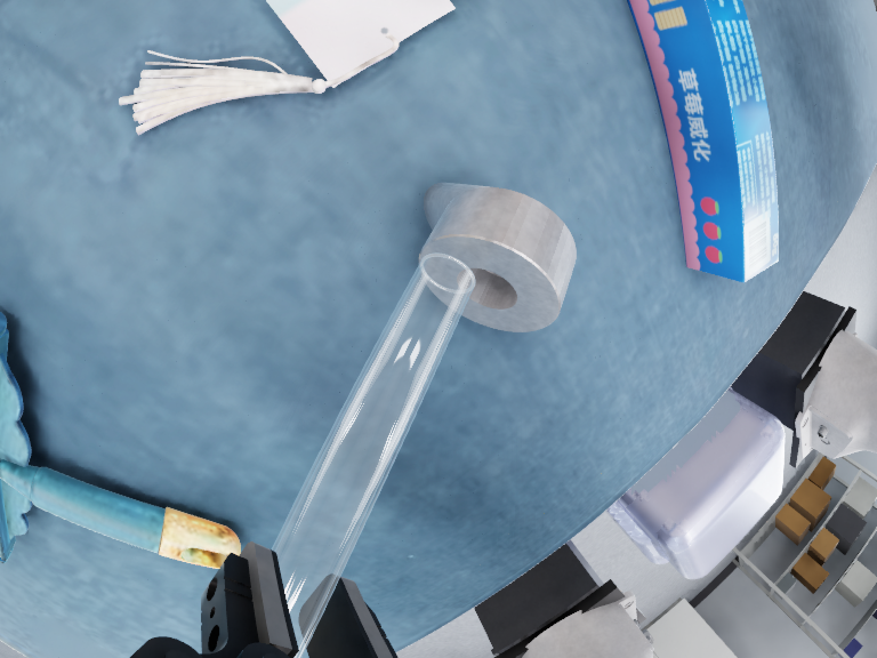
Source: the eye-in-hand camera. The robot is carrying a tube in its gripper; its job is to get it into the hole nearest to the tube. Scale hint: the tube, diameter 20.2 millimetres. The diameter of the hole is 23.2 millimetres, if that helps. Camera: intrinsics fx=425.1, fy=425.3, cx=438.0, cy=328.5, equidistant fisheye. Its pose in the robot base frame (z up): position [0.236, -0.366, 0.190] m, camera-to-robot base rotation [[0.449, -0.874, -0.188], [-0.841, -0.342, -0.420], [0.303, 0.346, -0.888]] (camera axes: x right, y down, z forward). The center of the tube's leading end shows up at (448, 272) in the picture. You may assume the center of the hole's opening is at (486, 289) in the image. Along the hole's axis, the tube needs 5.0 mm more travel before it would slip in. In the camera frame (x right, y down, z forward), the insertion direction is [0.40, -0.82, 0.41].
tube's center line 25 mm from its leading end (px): (418, 332)
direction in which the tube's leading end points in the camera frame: [0.39, -0.81, 0.44]
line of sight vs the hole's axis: 58°
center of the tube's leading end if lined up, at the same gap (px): (481, 300)
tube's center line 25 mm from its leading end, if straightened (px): (417, 333)
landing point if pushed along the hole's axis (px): (453, 261)

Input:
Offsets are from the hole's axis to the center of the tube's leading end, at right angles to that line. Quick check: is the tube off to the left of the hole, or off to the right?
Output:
It's off to the left.

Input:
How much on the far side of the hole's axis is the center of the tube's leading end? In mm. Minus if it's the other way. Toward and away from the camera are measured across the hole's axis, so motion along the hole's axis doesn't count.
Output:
-6.9

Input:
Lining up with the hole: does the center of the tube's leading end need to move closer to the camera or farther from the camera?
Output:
farther

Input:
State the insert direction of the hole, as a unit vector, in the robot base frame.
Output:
[0.82, -0.23, -0.53]

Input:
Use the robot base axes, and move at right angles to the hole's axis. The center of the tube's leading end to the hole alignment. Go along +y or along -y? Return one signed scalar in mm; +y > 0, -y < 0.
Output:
-15.8

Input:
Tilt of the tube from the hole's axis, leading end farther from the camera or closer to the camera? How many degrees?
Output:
2° farther

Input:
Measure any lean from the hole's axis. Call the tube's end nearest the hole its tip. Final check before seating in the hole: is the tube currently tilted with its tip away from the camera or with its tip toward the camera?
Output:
It is tilted with its tip 2° away from the camera.

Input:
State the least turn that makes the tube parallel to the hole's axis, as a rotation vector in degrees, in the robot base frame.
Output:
[0, -2, 0]

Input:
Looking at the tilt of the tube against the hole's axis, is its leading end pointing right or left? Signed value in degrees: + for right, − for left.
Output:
-1

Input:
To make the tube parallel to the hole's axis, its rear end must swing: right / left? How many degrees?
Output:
1° left

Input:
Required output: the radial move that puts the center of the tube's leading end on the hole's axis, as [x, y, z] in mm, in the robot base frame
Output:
[-3.6, -15.8, 1.3]
